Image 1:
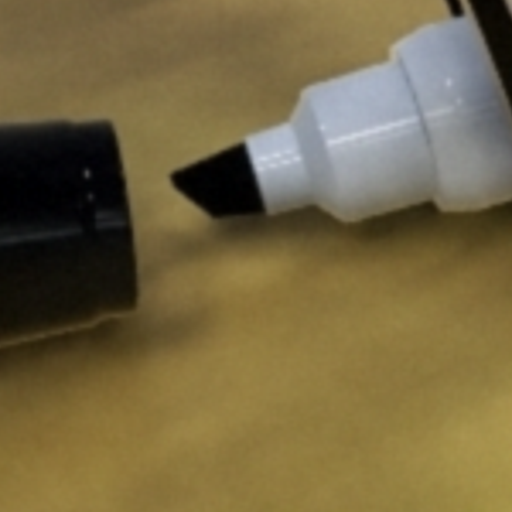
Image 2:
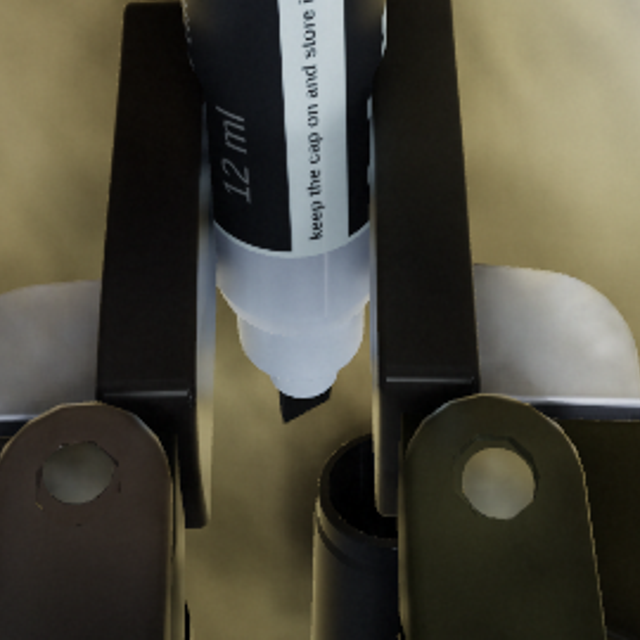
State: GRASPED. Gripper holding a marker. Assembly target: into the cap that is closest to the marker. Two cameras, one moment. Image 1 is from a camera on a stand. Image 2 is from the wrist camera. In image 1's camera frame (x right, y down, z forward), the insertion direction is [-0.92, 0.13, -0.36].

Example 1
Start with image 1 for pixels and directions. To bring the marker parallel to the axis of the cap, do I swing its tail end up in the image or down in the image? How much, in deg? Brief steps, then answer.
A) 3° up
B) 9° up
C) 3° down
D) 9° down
Leading end at (174,192)
20 mm back along its center line: (405,124)
If it were straight, that would be at (408,159)
The difference has a component of 35.4 px up in the image
At about 11.5 px/mm, that's 35.4 / 11.5 = 3.1 mm
Its tail end leans asin(3.1 / 20) = 9° that way, so its leading end points down in the image
So: D
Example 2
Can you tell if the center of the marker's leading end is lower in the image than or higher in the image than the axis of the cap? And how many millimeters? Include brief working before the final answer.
Leading end at (174,192), cap at (124,215)
Gap along the axis ≈ 4.7 mm
Pushed straight in, it lands at (115,201)
Its miss has a component of 15.3 px up in the image
Scale that way ≈ 12.52 px/mm
Offset = 15.3 / 12.52 = 1.2 mm
So: higher, 1.2 mm
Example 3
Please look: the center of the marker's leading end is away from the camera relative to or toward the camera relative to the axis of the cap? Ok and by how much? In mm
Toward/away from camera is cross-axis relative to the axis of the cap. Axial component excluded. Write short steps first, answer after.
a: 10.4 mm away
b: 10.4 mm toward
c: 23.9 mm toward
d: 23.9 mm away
Image 1: leading end at (174,192), cap at (124,215)
Image 2: leading end at (296,414), cap at (394,485)
Let g be the gap along the axis, d the offset away from image 1's camera, and s the offset downward in image 1
s ≈ -1.2 mm
In image 1 it looks 4.1 mm out along the axis: 1.0 g - 0.06 d = 4.1
In image 2 it looks -9.5 mm across the axis (right is positive): -0.85 d + 0.53 s = -9.5
Solving: g = 4.7 mm, d = 10.4 mm
So: a
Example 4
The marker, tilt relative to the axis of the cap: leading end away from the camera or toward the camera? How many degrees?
away, 7°
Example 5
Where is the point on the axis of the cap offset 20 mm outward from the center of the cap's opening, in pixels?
(380,178)
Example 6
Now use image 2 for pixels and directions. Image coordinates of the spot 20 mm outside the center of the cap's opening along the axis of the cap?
(387,319)
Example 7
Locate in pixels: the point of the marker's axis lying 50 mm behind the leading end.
(275,36)
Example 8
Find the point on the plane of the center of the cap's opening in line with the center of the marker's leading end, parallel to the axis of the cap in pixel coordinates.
(299,451)
